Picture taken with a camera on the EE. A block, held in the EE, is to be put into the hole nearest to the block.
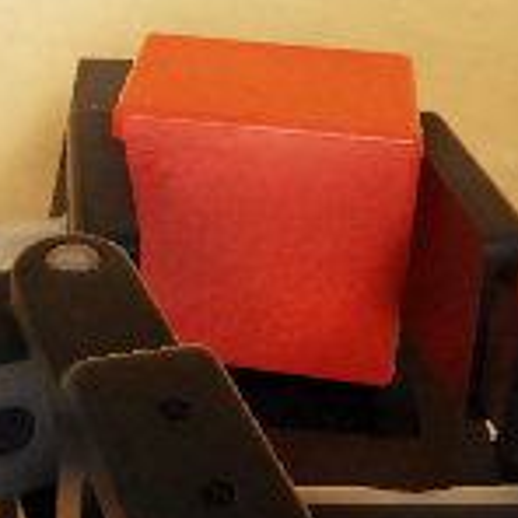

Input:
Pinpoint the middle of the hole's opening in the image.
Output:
[251, 345]
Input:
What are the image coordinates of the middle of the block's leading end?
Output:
[253, 313]
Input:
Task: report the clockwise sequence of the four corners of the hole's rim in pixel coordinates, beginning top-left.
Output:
[108, 267], [390, 285], [423, 439], [92, 415]
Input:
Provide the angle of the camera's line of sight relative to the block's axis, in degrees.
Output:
55
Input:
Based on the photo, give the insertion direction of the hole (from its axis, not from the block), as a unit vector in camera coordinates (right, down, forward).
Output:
[-0.01, 0.89, 0.45]
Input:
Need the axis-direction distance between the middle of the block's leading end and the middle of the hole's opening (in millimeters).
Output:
4.9
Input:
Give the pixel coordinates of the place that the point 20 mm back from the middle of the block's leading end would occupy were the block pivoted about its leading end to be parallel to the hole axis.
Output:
[264, 191]
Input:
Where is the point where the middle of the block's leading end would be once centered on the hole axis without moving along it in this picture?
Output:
[254, 317]
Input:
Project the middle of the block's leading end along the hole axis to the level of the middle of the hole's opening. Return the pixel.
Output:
[251, 341]
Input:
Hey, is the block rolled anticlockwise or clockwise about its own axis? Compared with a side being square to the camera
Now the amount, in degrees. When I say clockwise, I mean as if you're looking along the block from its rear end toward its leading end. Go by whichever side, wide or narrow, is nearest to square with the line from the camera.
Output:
2° clockwise
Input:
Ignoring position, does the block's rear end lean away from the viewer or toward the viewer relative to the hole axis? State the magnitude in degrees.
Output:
4° away
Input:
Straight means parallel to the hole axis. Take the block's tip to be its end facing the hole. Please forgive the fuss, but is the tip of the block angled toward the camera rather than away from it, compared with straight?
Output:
Yes
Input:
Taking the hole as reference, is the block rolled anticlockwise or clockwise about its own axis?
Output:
Clockwise
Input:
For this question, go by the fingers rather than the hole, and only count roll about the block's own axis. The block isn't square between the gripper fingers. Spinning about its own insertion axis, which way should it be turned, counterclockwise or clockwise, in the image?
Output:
counterclockwise
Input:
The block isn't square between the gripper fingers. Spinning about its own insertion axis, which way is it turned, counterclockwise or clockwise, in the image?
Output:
clockwise
